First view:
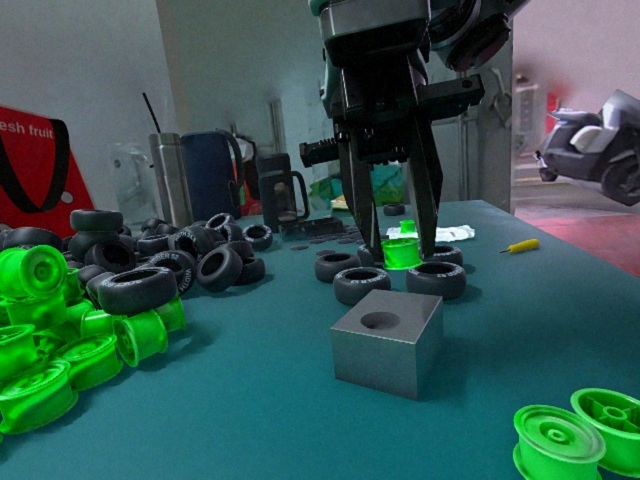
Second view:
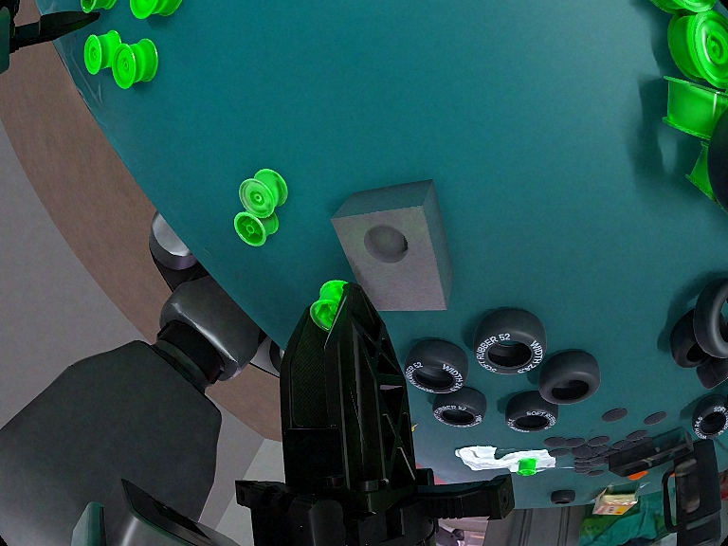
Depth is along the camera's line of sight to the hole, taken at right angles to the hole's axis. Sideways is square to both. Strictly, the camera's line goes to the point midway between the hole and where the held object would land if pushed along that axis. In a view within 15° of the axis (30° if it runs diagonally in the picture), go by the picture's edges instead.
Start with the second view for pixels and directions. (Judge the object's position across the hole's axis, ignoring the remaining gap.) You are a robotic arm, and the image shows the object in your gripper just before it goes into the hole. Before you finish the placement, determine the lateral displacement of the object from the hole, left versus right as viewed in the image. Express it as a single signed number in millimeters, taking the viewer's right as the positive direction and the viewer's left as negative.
-6 mm

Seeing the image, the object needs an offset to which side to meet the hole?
The right

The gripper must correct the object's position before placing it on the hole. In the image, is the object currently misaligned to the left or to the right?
To the left

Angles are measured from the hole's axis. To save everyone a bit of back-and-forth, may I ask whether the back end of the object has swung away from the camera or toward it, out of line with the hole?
Toward

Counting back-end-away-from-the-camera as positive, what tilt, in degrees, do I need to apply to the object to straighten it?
2.8 degrees

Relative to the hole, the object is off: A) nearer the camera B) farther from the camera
B

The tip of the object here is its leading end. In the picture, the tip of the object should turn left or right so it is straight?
right

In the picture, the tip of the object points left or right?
left

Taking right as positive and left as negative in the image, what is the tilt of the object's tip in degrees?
-3.9°
